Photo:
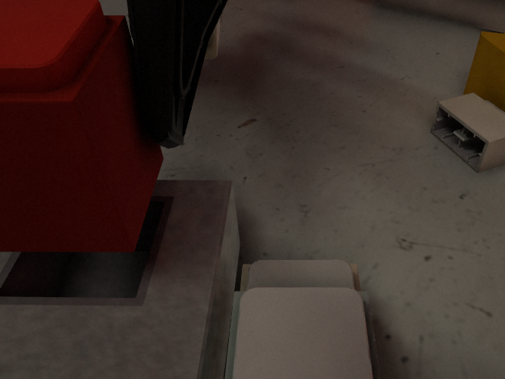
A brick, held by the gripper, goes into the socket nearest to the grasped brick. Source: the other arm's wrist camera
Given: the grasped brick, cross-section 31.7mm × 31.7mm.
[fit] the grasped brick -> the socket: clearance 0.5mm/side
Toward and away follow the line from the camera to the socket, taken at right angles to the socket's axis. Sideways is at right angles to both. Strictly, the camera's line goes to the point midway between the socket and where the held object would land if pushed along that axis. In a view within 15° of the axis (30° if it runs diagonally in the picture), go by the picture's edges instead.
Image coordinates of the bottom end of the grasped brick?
[85, 200]

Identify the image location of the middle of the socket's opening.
[88, 244]

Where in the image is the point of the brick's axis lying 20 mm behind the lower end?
[53, 133]

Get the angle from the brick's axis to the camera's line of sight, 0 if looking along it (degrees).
50

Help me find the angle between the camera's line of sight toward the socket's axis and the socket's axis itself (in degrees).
47

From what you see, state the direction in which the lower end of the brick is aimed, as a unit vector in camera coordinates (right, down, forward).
[0.01, 0.70, 0.72]

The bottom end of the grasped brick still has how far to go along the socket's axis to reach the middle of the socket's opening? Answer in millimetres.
13.4 mm

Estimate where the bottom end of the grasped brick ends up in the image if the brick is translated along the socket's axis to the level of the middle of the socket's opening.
[101, 238]

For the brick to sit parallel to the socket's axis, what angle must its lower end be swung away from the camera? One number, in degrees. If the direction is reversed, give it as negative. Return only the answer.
-2

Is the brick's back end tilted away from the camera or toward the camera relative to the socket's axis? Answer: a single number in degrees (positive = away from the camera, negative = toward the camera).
-2

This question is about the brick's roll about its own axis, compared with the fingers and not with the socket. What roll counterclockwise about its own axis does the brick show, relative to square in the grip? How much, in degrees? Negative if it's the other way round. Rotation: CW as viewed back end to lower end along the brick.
0

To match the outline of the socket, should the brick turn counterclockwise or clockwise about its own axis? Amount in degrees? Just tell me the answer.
0°

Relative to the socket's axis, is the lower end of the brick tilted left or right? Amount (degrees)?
1° right

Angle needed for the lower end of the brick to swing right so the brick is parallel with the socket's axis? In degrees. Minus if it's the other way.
-1
